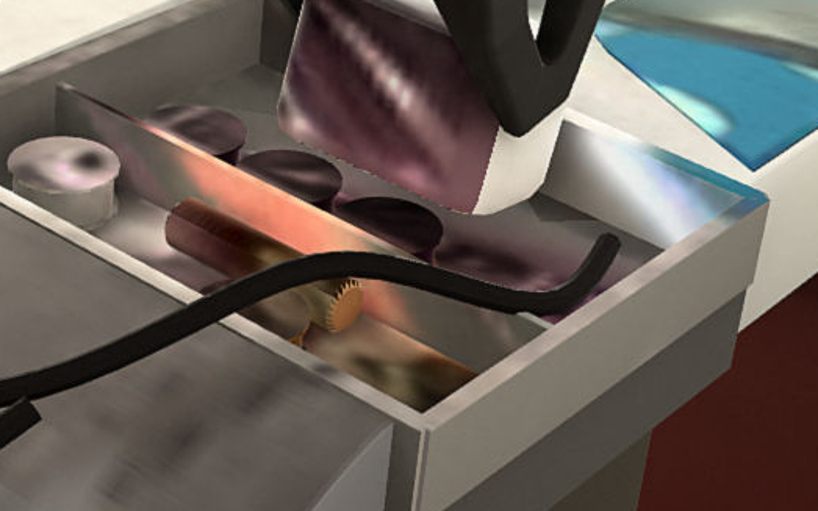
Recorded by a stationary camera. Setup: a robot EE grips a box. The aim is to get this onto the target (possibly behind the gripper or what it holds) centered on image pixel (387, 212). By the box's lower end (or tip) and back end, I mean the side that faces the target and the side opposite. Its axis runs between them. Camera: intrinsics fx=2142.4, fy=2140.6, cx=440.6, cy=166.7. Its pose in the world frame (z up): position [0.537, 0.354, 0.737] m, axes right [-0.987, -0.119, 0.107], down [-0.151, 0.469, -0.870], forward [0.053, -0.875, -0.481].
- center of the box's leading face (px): (404, 164)
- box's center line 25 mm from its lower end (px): (439, 39)
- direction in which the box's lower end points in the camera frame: [-0.26, 0.91, 0.32]
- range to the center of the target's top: 41.2 cm
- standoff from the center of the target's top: 15 mm
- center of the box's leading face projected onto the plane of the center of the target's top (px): (396, 233)
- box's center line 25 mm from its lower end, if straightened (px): (418, 43)

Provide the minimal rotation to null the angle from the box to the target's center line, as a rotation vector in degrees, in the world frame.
[-10, 8, 0]

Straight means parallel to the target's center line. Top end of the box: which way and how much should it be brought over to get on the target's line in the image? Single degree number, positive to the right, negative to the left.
-8°

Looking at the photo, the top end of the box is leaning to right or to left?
right

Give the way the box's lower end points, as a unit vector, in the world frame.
[0.13, 0.18, -0.98]

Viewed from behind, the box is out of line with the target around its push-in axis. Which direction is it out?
Counterclockwise

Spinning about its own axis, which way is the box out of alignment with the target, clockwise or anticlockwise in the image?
It's out anticlockwise.

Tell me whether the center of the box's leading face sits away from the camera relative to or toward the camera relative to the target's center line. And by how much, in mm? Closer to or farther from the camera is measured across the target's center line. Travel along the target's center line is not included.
toward, 7 mm

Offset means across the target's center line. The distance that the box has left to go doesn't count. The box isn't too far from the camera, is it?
No, it isn't.

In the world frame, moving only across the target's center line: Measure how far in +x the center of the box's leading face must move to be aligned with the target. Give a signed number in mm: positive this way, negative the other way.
3

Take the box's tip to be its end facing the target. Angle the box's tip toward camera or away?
away

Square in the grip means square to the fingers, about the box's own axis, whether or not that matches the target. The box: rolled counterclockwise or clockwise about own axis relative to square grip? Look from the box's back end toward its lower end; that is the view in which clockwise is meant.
counterclockwise

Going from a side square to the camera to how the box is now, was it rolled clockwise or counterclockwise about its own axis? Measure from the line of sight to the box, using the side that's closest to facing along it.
clockwise
